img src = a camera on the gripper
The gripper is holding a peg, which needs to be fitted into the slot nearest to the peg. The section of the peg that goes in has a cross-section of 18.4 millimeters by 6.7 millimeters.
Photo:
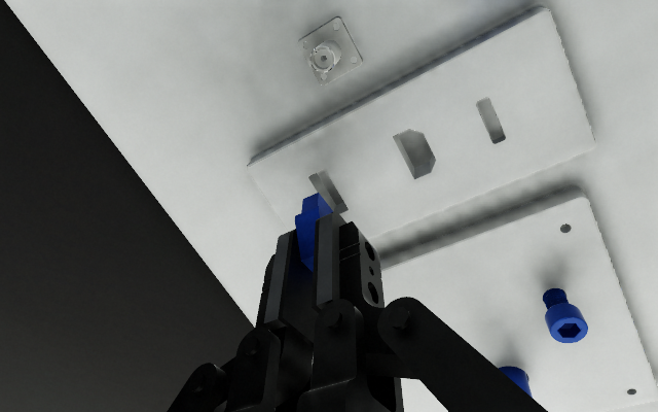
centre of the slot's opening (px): x=328, y=193
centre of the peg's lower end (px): x=323, y=212
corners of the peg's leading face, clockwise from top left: x=302, y=199, x=318, y=192, x=343, y=224, x=328, y=230
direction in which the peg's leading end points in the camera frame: [0.03, -0.67, 0.74]
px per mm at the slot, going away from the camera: 2.3
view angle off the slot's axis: 27°
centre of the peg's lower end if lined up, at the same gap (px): x=324, y=205
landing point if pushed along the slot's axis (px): x=328, y=200

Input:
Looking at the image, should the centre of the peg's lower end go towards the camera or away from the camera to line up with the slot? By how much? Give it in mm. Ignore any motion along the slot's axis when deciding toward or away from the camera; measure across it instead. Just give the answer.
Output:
towards, 3 mm

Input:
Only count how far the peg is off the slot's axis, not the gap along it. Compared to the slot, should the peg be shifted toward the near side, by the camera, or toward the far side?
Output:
Toward the near side, 3 mm.

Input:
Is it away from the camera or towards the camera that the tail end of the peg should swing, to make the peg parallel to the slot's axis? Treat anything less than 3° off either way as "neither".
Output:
towards

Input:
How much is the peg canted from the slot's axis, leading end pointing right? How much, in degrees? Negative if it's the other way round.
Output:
-12

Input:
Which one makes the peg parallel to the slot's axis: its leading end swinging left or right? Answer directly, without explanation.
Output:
right
